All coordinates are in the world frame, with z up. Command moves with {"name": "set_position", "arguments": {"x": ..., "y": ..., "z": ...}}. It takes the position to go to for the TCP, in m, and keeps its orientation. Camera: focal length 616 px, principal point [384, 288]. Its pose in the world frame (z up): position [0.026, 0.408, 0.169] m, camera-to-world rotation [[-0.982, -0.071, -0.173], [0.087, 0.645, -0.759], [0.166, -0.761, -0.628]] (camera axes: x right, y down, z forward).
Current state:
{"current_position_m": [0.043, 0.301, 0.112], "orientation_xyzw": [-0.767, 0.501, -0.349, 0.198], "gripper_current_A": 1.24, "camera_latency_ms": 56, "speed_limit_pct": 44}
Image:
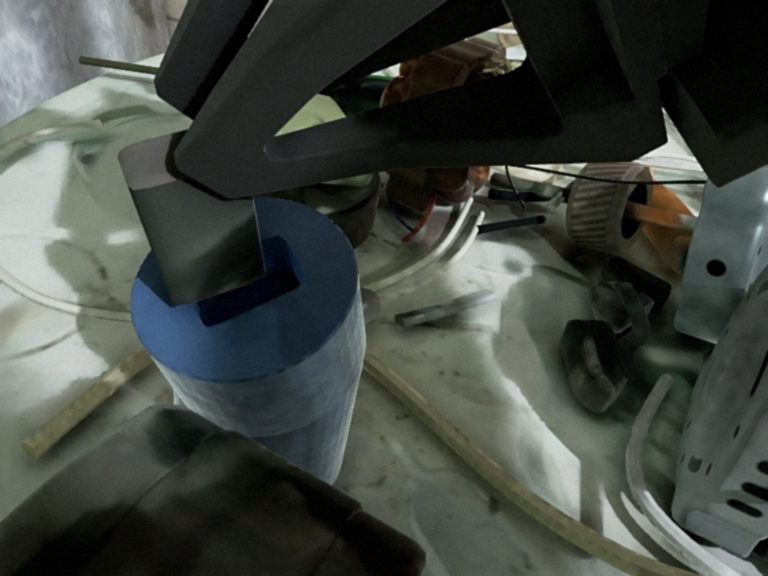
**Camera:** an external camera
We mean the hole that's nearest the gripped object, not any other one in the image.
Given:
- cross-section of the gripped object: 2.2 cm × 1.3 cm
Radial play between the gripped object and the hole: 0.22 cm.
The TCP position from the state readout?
[0.043, 0.301, 0.112]
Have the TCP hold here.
{"name": "set_position", "arguments": {"x": 0.043, "y": 0.301, "z": 0.112}}
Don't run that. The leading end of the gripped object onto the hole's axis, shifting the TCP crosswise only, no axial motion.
{"name": "set_position", "arguments": {"x": 0.037, "y": 0.301, "z": 0.113}}
